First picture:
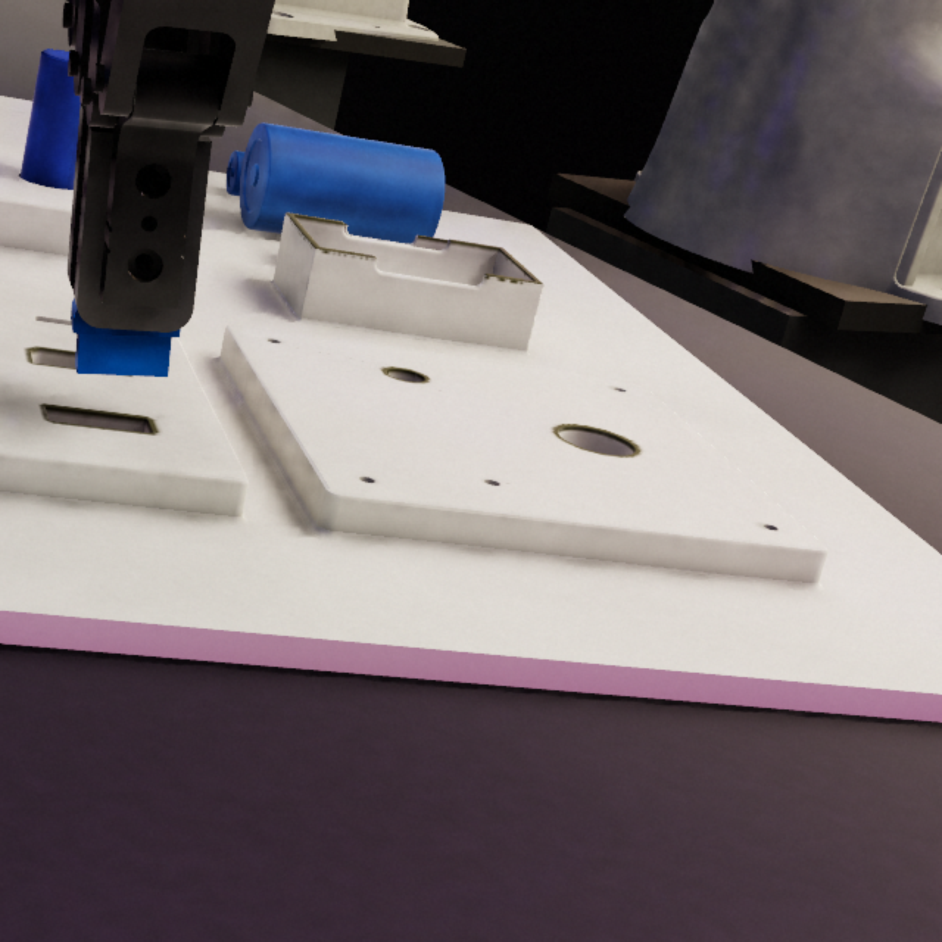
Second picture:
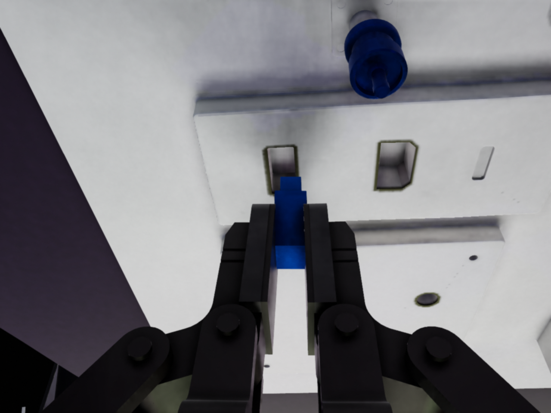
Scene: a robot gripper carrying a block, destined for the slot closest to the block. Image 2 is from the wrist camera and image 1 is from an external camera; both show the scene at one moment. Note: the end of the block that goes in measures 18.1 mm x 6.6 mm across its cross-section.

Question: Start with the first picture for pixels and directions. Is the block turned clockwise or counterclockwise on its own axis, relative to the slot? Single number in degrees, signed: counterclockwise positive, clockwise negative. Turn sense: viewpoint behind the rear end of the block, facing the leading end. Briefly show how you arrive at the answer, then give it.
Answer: Across its leading end, its midline runs from (75,368) to (166,372)
Matched to the slot, that would run from (75,368) to (166,371)
So it's rolled about 1° clockwise
=> -1

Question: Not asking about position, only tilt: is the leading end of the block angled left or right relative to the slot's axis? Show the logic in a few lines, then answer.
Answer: Leading end at (121,370)
10 mm back along its center line: (125,321)
If it were straight, that would be at (130,322)
The difference has a component of 4.9 px left
At about 5.21 px/mm, that's 4.9 / 5.21 = 0.9 mm
Its rear end leans asin(0.9 / 10) = 5° that way, so its leading end points right
=> right

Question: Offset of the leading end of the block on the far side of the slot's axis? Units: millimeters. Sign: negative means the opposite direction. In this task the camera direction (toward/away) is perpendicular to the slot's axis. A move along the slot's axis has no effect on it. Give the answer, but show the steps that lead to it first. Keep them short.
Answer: The first picture: leading end at (121,370), slot at (99,419)
The second picture: leading end at (291,198), slot at (282,171)
Let g be the gap along the axis, d the offset away from the first picture's camera, and s the offset to the right in the first picture
s ≈ 2.5 mm
In the first picture it looks 10.3 mm out along the axis: 0.95 g + 0.31 d = 10.3
In the second picture it looks 3.0 mm across the axis (right is positive): 0.99 d - 0.12 s = 3.0
Solving: g = 9.8 mm, d = 3.3 mm
=> 3.3
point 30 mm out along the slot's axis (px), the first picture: (125,273)
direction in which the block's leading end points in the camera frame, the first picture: [-0.14, 0.93, 0.34]
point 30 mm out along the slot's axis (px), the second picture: (282,241)
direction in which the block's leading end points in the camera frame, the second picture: [0.02, -0.65, 0.76]
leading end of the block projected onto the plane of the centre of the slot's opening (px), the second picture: (291,178)
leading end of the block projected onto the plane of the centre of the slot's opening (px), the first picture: (112,416)

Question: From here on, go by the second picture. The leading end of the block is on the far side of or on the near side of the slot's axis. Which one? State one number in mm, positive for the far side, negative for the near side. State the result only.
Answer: 2.9

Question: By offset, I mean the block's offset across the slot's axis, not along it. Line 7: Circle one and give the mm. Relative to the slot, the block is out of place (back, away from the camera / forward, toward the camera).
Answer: Back, away from the camera, 2.9 mm
